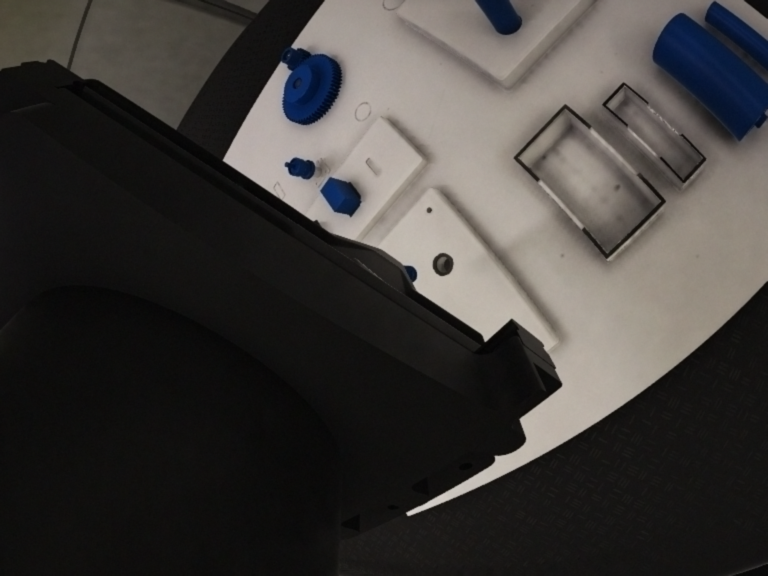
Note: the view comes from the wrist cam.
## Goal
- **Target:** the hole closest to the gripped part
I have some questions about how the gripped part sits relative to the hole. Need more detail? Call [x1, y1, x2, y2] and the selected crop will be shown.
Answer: [370, 230, 480, 340]
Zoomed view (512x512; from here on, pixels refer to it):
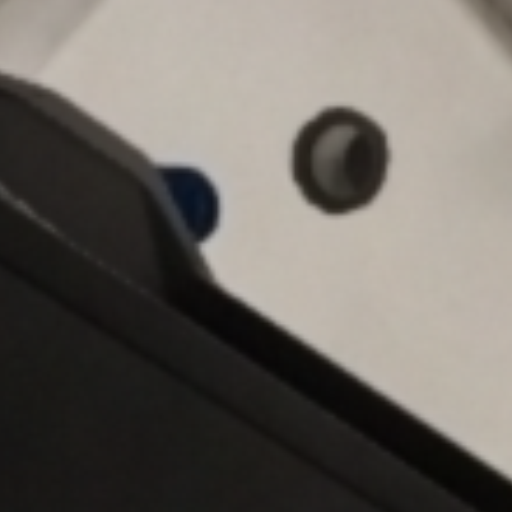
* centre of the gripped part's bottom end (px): [182, 207]
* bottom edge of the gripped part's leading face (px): [181, 250]
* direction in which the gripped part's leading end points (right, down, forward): [0.51, -0.05, 0.86]
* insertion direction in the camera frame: [0.59, -0.03, 0.80]
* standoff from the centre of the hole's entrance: 40 mm
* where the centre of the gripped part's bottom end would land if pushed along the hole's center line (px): [364, 207]
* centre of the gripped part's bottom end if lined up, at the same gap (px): [153, 151]
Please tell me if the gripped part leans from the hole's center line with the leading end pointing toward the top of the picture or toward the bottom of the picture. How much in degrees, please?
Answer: Unclear from this view: somewhere between 26 degrees up and 8 degrees down. I'd look again from closer, or from another side.
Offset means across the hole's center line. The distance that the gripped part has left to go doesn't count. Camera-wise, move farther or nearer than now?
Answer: Farther
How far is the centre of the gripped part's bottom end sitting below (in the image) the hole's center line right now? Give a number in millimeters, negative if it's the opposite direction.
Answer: 5
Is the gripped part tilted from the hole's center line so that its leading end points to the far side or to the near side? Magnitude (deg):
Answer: Can't tell exactly from this view: somewhere between 12 degrees to the near side and 22 degrees to the far side. A closer look or another angle would help.
